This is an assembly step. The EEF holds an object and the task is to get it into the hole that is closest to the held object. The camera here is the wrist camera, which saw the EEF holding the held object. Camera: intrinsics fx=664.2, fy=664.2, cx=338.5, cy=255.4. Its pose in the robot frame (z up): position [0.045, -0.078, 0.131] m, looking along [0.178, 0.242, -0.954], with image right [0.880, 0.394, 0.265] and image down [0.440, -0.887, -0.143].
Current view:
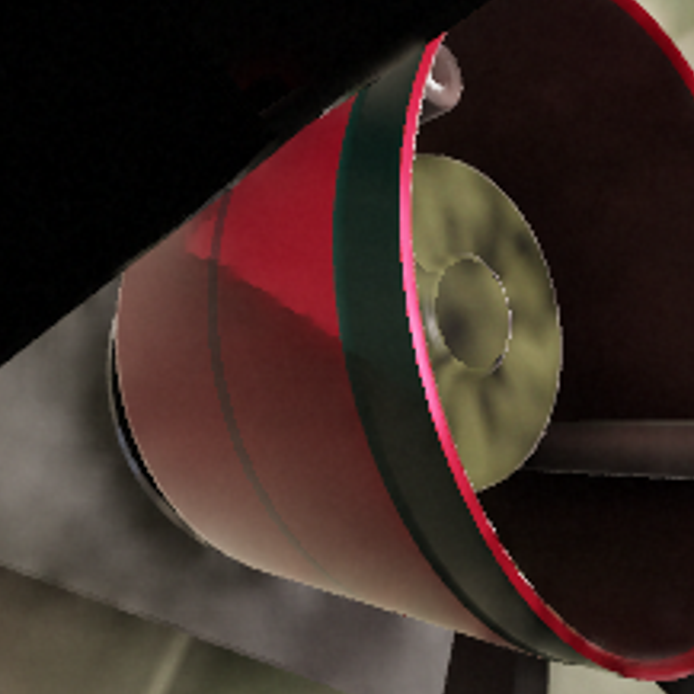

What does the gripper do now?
Tilt the object's rear end 23° to the left and 4° toward the bottom of the picture, pivoting on its leading end. Shift the object 1.6 mm to the right and 3.6 mm toward the bottom of the picture. Then slide it straight in.

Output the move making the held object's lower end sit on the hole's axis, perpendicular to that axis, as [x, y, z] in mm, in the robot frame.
[3.0, -2.6, 0.0]

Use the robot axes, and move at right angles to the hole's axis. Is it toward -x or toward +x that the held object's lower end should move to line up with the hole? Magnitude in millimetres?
+x, 3.0 mm

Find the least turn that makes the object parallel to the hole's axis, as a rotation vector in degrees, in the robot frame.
[14, -19, 0]

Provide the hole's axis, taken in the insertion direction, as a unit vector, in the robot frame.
[0.00, 0.00, -1.00]

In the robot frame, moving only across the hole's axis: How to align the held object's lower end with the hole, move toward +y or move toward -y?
-y
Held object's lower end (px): [326, 337]
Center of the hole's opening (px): [315, 360]
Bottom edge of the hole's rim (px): [314, 569]
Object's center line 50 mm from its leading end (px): [647, 284]
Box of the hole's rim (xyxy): [108, 169, 493, 570]
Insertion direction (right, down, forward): [-0.26, 0.14, 0.95]
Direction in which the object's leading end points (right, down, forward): [-0.62, 0.19, 0.76]
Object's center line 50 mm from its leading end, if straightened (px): [480, 321]
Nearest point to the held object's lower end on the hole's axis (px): [336, 361]
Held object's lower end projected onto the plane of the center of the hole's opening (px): [306, 339]
